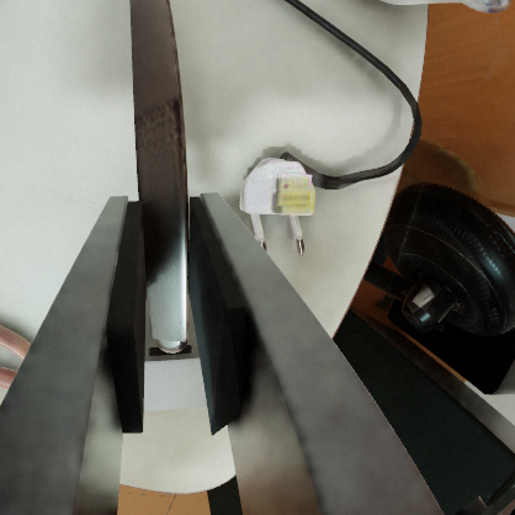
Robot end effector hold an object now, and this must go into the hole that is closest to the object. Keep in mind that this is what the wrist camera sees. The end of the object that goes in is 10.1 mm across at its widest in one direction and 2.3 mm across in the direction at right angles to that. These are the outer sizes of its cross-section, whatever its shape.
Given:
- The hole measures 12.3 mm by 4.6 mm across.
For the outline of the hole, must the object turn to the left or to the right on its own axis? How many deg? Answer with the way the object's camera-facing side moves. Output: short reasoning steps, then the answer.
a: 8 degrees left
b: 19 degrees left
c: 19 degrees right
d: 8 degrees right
Across its leading end, its midline runs from (158, 351) to (183, 354)
Matched to the hole, that would run from (157, 353) to (183, 351)
So it's rolled about 19° to the left
So: c
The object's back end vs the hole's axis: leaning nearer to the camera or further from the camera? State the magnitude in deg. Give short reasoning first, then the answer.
If it were straight, the object would be seen about 56° from end-on
It's seen about 56° from end-on
Its back end leans 56 - 56 = 0°
So: 0 degrees
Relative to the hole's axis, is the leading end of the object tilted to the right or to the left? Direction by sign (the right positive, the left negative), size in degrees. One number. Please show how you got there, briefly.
Leading end at (170, 352)
50 mm back along its center line: (158, 157)
If it were straight, that would be at (161, 156)
The difference has a component of 3.3 px to the left
At about 4.47 px/mm, that's 3.3 / 4.47 = 0.7 mm
Its back end leans asin(0.7 / 50) = 1° that way, so its leading end points to the right
So: 1
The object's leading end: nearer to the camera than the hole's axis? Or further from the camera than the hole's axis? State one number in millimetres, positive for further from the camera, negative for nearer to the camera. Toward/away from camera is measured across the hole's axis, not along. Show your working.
Leading end at (170, 352), hole at (170, 350)
Gap along the axis ≈ 2.8 mm
Pushed straight in, it lands at (170, 361)
Its miss has a component of 10.9 px nearer to the camera
Scale that way ≈ 2.02 px/mm
Offset = 10.9 / 2.02 = 5.4 mm
So: -5.4
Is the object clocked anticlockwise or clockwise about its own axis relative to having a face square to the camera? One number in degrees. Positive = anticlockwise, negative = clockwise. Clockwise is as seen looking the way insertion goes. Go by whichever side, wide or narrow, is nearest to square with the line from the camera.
-17
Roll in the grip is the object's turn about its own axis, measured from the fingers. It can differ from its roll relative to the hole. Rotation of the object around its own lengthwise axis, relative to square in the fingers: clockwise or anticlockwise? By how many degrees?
clockwise, 18 degrees
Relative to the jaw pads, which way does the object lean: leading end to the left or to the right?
right
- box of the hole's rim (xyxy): [148, 344, 193, 356]
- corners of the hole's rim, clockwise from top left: (148, 347), (191, 344), (193, 353), (148, 356)
